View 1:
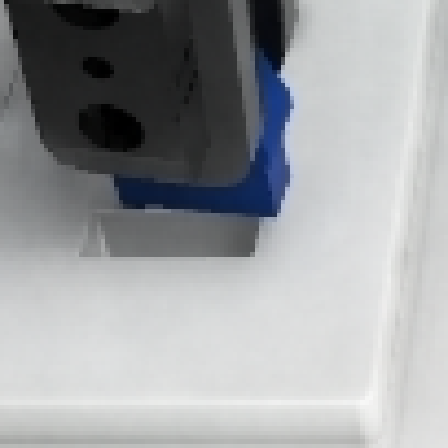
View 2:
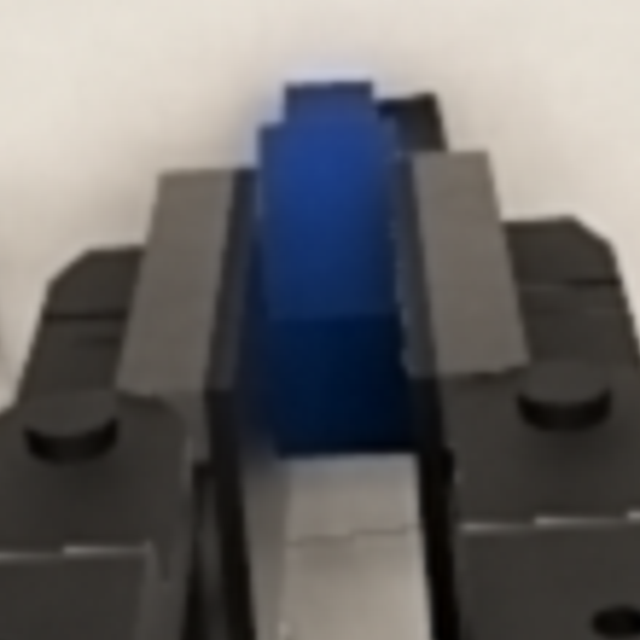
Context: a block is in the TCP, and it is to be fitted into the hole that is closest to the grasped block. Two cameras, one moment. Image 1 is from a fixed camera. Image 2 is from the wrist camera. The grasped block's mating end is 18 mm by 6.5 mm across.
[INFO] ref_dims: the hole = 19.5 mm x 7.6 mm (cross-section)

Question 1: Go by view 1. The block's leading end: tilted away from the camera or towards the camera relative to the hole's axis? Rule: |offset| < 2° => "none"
away
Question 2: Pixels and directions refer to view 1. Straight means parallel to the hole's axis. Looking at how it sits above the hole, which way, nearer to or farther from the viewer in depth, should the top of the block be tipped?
Away from the viewer
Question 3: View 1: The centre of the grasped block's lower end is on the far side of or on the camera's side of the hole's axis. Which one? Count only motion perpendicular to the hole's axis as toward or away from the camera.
far side
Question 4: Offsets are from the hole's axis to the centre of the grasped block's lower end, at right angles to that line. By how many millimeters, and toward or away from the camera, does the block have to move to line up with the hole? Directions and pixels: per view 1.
3 mm toward the camera.
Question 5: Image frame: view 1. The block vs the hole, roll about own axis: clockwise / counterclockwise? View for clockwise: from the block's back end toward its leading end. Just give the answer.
clockwise
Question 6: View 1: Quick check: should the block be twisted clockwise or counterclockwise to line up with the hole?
counterclockwise
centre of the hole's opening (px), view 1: (170, 232)
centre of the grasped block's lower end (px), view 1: (206, 190)
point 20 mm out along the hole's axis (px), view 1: (132, 93)
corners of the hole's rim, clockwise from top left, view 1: (91, 209), (262, 207), (252, 255), (77, 257)
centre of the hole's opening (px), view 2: (409, 224)
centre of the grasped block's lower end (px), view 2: (336, 200)
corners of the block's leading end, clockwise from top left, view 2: (283, 84), (373, 80), (388, 314), (299, 318)
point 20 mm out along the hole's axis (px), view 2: (399, 370)
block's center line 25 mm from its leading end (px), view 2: (338, 378)
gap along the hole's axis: 2 mm
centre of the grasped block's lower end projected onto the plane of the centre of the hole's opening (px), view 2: (337, 187)
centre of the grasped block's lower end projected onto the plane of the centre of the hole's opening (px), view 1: (209, 203)
